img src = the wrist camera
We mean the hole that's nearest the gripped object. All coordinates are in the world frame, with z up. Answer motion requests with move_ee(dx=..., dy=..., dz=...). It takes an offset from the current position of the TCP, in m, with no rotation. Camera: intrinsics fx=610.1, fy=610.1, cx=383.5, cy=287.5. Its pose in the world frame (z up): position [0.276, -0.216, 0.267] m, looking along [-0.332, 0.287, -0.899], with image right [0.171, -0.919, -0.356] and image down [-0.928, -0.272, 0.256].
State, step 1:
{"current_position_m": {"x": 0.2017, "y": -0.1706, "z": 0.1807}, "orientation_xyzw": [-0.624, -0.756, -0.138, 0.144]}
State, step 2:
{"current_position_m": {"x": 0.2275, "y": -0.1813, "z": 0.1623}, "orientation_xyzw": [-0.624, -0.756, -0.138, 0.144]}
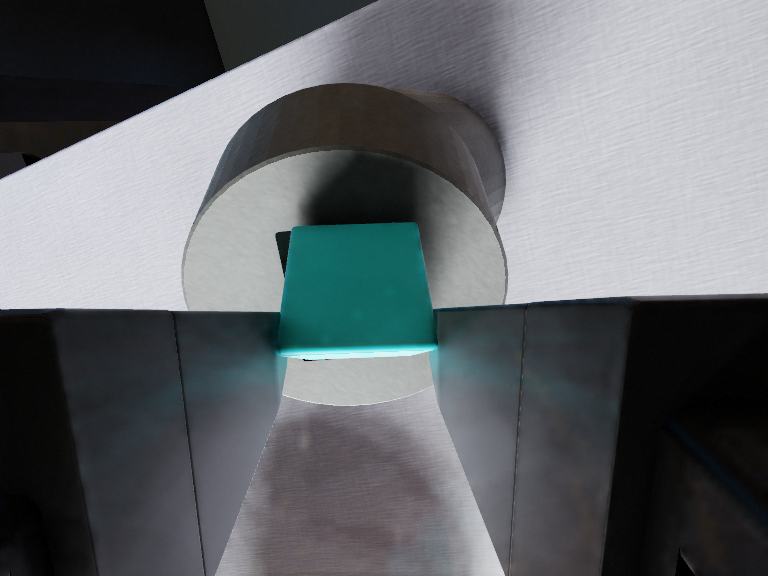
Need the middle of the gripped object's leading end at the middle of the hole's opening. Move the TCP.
move_ee(dx=-0.0031, dy=0.0038, dz=-0.0029)
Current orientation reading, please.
[-0.624, -0.756, -0.138, 0.144]
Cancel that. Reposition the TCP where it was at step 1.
move_ee(dx=-0.0258, dy=0.0107, dz=0.0184)
